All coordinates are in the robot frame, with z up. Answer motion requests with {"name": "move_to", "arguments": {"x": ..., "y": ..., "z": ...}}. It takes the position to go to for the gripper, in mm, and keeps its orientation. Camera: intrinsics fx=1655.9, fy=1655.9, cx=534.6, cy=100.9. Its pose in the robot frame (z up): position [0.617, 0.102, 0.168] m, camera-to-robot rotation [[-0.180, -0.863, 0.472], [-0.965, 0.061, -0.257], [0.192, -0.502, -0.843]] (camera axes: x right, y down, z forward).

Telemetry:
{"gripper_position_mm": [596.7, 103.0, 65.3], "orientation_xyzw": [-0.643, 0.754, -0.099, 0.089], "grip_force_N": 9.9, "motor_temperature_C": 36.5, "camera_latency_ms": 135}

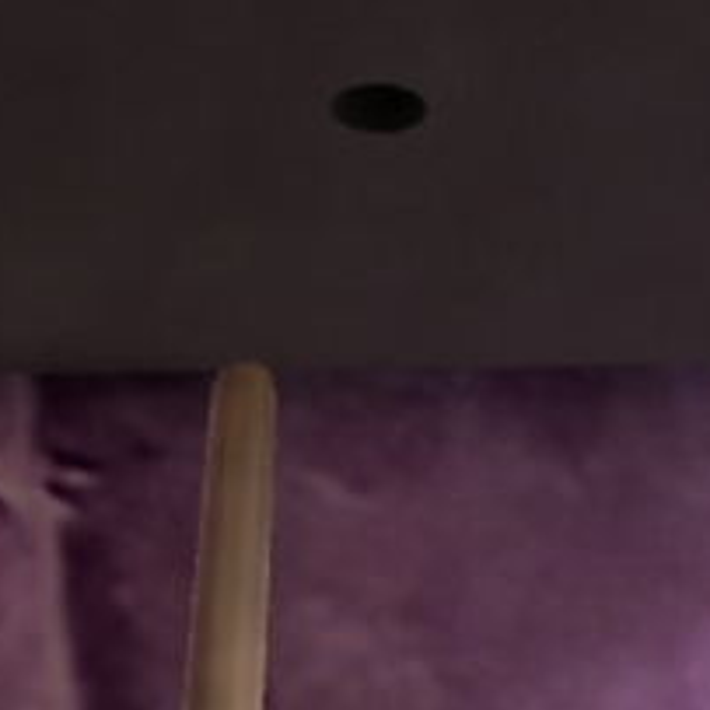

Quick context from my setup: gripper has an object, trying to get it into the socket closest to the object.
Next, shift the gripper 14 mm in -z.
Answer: {"name": "move_to", "arguments": {"x": 596.7, "y": 103.0, "z": 51.3}}
